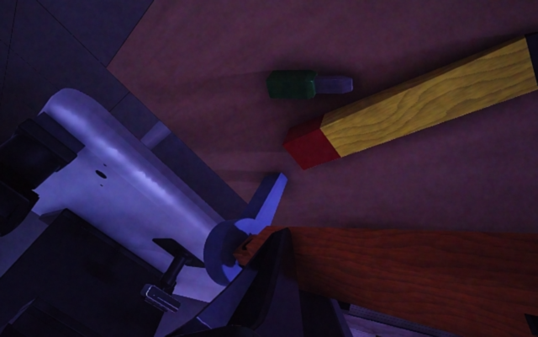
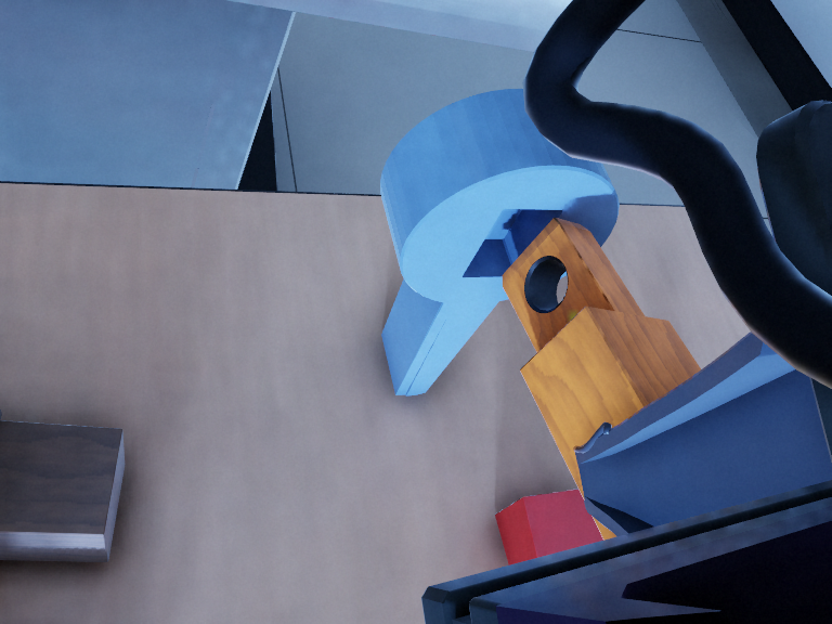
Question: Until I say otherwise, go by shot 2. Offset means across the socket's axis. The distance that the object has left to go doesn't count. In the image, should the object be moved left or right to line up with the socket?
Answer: Left
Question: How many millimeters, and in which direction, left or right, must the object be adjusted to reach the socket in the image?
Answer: 5.6 mm, left
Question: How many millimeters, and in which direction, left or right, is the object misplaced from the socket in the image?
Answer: 5.6 mm, right
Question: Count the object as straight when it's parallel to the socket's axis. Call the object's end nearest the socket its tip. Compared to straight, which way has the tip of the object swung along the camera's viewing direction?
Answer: Away from the camera
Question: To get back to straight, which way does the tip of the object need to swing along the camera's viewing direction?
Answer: Toward the camera
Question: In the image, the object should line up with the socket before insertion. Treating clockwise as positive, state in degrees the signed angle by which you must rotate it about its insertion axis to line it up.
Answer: -18°
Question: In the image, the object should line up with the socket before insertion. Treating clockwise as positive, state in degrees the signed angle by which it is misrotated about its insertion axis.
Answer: +18°
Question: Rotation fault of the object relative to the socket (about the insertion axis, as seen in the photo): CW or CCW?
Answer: CW
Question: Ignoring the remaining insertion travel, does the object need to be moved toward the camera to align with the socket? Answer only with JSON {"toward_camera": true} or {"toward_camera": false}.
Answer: {"toward_camera": true}
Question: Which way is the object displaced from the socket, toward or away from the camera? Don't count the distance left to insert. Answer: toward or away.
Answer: away
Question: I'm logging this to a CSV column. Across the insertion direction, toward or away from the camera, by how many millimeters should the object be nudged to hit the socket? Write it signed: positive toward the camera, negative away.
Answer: 3.1
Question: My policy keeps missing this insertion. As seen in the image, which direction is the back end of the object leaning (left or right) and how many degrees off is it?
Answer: Right, 8 degrees
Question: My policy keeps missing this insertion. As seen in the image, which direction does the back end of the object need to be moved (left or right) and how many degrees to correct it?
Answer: Left, 8 degrees
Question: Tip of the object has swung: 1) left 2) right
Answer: 1
